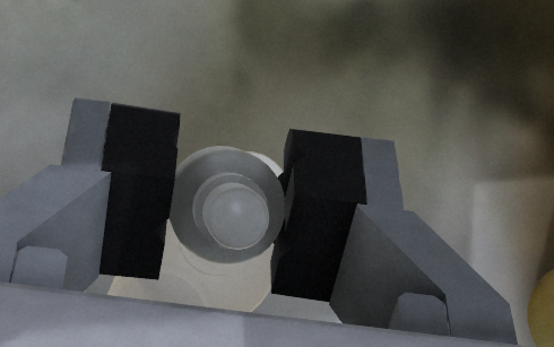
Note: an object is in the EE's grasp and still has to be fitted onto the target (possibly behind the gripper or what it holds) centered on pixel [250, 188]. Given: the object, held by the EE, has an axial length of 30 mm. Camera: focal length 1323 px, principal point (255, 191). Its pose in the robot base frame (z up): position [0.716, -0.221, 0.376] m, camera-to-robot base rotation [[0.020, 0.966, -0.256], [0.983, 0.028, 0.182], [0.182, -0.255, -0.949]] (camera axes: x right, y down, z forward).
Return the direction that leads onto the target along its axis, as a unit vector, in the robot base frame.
[0.00, 0.00, -1.00]

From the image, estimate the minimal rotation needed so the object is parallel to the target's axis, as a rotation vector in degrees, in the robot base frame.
[-5, -19, 0]

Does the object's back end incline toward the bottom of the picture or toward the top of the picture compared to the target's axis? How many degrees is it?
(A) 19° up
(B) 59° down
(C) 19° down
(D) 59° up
C

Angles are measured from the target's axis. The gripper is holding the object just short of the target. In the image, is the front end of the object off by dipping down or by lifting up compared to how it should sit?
up

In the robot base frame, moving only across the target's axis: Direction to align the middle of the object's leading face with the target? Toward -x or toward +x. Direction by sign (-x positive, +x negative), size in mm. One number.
+2.6

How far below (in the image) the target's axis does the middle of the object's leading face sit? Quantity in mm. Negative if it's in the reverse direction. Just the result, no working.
+2.7

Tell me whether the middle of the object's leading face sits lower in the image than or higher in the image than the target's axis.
Lower

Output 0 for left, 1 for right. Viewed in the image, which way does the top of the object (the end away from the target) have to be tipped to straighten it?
1

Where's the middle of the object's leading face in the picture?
(220, 200)

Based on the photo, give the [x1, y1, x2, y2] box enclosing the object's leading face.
[166, 145, 275, 254]

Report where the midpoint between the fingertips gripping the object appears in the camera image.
(227, 151)

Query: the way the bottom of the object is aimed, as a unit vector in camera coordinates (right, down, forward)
[-0.10, -0.07, 0.99]

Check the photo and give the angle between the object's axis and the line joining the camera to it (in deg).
6

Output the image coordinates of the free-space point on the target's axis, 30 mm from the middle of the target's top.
(293, 127)

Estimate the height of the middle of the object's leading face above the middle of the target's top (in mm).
2.7

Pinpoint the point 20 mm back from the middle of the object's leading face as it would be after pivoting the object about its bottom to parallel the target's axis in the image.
(245, 162)

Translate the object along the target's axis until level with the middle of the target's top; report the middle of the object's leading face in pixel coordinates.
(217, 205)
